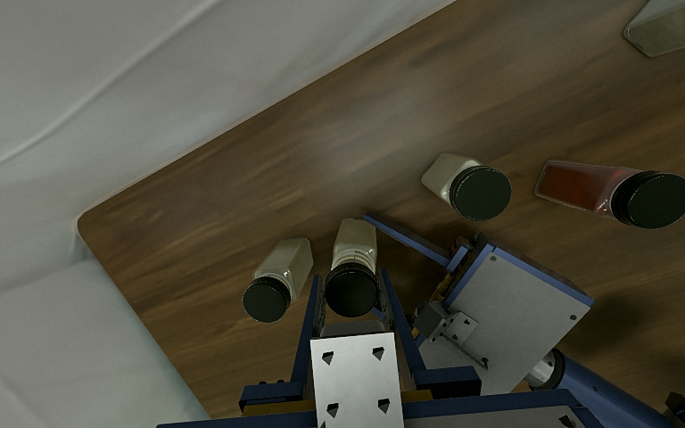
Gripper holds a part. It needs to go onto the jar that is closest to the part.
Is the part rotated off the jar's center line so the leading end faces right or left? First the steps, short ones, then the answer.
Leading end at (351, 286)
10 mm back along its center line: (351, 293)
If it were straight, that would be at (350, 293)
The difference has a component of 1.6 px right
At about 1.34 px/mm, that's 1.6 / 1.34 = 1.2 mm
Its rear end leans asin(1.2 / 10) = 7° that way, so its leading end points left
Final answer: Left
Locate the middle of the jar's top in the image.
(352, 275)
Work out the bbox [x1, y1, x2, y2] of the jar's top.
[331, 256, 373, 293]
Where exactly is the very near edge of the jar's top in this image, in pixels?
(354, 256)
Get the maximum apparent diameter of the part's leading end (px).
53 px
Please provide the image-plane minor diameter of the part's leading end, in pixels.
47 px
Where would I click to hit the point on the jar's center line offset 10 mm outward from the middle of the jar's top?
(351, 281)
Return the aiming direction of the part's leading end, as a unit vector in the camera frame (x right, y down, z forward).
[-0.02, -0.27, 0.96]
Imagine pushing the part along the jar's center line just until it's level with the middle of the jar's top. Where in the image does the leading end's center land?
(352, 274)
